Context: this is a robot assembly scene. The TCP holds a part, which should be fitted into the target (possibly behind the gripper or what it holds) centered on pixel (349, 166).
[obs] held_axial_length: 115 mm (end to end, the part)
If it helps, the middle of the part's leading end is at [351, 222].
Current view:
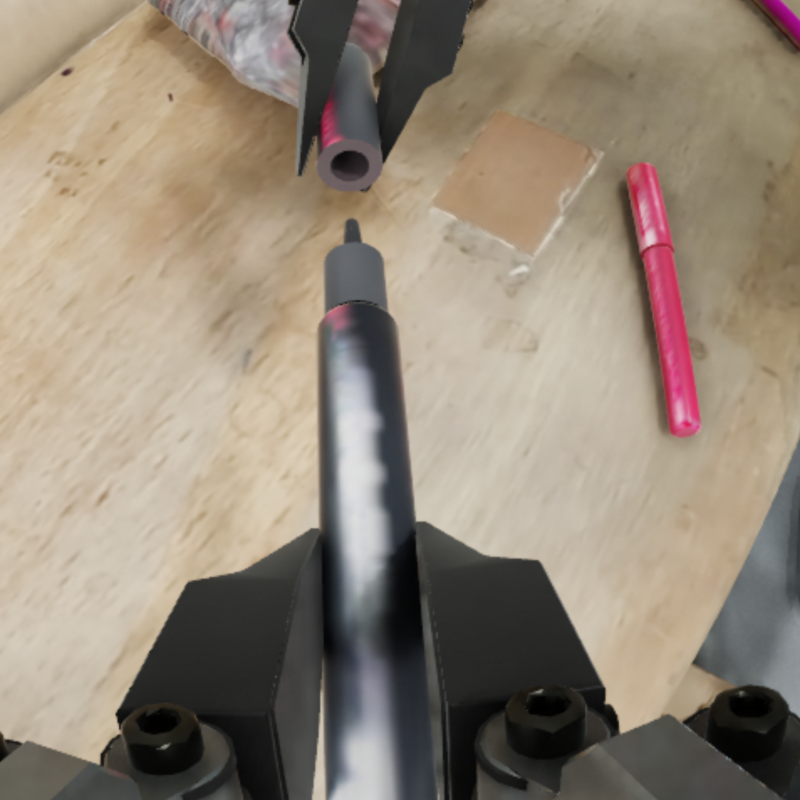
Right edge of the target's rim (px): [369, 165]
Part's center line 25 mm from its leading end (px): [356, 312]
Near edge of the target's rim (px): [348, 150]
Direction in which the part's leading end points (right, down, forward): [-0.03, -0.68, 0.73]
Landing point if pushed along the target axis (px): [347, 150]

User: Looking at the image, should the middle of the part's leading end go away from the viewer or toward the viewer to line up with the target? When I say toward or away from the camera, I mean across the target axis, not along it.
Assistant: Away

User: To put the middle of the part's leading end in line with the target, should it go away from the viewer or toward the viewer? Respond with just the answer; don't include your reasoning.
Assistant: Away

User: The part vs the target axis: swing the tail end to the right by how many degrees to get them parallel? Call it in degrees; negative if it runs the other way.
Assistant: 0

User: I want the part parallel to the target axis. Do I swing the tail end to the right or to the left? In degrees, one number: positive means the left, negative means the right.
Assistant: 0

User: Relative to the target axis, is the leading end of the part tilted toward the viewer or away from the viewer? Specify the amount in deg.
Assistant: 1 degree away

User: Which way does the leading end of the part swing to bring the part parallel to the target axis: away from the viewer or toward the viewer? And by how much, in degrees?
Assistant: 1 degree toward
